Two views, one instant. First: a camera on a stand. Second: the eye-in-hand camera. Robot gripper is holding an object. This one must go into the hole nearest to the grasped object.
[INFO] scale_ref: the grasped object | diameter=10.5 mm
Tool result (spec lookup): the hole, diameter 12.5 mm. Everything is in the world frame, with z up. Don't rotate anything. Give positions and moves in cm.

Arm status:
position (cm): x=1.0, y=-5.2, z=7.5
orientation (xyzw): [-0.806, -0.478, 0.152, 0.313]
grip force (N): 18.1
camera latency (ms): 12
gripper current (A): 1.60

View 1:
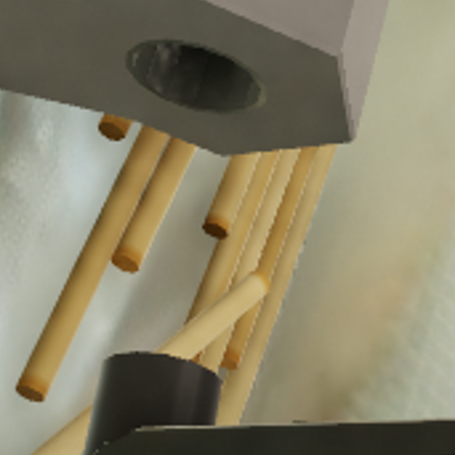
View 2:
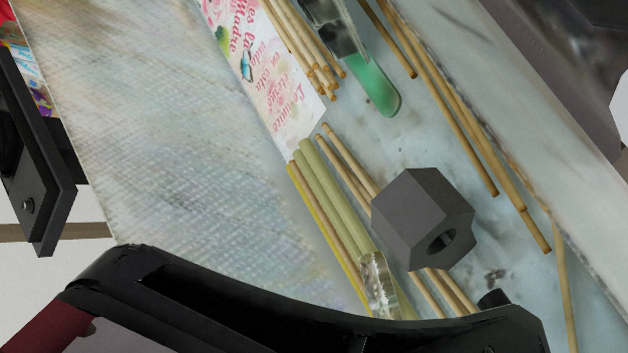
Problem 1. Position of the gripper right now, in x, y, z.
x=1.0, y=-5.2, z=7.5
